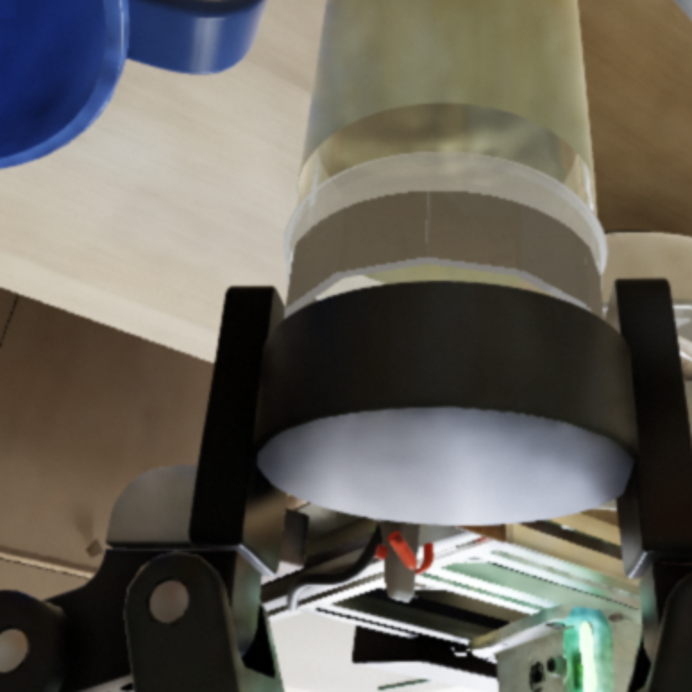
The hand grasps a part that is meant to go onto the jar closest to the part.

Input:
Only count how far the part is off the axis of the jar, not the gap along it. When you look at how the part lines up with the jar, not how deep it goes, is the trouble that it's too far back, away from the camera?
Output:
Yes
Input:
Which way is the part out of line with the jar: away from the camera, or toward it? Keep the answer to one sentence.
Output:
It is out of line away from the camera.
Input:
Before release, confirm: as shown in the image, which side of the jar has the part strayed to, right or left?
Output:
Right
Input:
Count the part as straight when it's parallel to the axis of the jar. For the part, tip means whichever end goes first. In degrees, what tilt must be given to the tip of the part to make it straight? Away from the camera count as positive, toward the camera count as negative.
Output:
+4°
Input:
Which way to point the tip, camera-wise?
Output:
Away from the camera.
